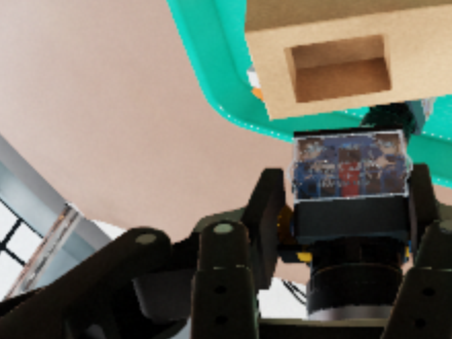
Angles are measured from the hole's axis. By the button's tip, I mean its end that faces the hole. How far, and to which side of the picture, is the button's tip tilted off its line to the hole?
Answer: 4° to the right
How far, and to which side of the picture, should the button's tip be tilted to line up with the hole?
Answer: 4° to the left
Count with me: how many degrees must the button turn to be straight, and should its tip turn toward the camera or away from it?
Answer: 6 degrees, away from the camera.
